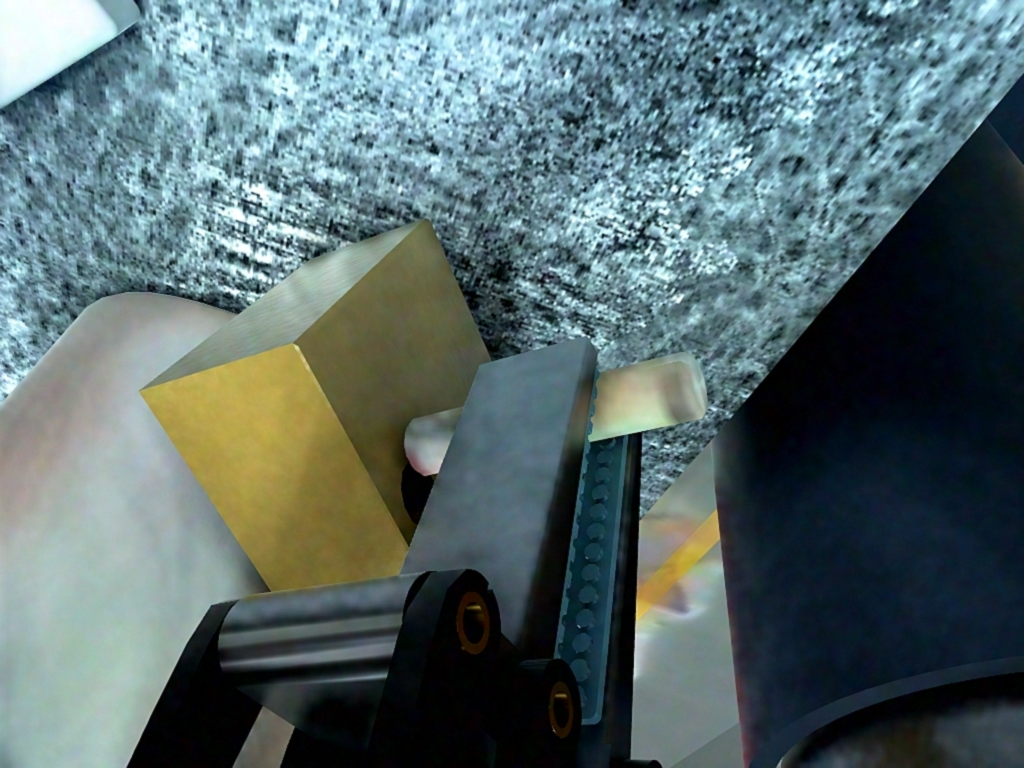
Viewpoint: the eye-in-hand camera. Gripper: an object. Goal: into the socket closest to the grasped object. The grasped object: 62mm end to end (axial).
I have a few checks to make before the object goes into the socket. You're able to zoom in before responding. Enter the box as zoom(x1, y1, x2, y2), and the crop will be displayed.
zoom(220, 330, 500, 610)
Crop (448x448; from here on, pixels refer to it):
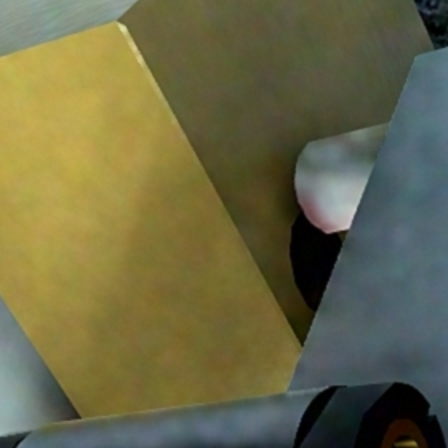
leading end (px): x=317, y=188
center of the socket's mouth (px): x=319, y=261
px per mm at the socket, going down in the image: 7.5
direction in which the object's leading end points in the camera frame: [-0.87, 0.22, 0.45]
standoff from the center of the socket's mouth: 2.0 mm
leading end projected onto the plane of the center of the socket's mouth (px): x=304, y=191
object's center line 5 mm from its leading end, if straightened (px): x=349, y=180
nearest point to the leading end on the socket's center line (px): x=332, y=258
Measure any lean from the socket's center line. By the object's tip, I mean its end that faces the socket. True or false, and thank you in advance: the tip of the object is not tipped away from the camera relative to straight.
False
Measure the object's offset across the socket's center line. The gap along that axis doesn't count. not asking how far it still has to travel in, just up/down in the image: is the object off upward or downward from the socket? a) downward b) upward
b
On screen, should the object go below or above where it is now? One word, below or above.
below
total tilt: 6°
